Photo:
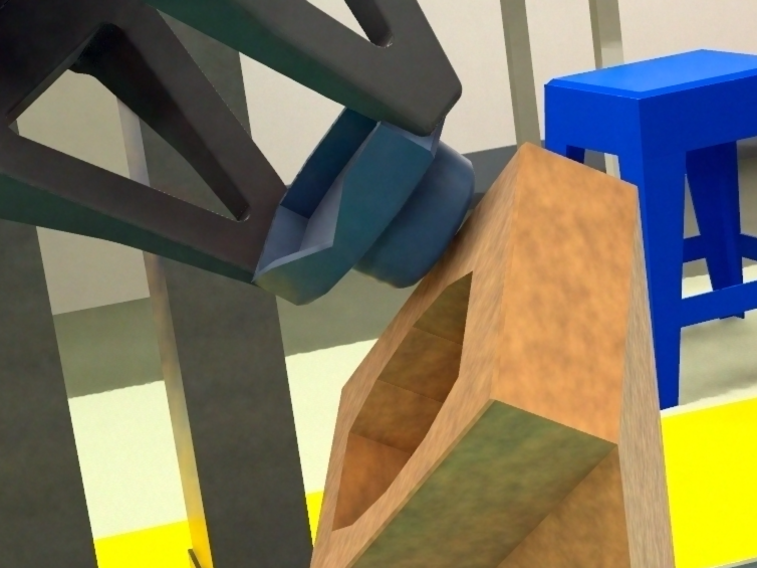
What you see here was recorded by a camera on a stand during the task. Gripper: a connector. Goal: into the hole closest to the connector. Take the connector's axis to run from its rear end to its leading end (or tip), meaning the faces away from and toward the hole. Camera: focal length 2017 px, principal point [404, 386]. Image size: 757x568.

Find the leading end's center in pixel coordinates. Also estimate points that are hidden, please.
[439, 229]
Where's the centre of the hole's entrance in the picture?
[399, 406]
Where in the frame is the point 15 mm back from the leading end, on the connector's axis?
[366, 190]
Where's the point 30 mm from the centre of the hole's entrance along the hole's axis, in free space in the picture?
[240, 349]
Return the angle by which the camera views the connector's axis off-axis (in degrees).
76
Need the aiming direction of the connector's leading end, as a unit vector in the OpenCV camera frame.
[0.86, 0.44, 0.27]
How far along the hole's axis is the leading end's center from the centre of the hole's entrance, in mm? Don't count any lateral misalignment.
2 mm
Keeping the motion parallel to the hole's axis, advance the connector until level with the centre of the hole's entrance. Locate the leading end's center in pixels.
[451, 234]
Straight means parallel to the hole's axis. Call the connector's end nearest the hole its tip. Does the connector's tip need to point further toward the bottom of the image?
No
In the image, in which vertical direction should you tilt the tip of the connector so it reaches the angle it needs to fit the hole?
Up
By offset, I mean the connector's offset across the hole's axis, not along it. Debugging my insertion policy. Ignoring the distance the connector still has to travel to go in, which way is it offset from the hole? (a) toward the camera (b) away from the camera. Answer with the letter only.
b
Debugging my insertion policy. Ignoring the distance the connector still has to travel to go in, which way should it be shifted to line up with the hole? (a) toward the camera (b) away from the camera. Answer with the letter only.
a
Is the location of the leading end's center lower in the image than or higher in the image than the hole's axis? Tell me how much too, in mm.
32 mm higher
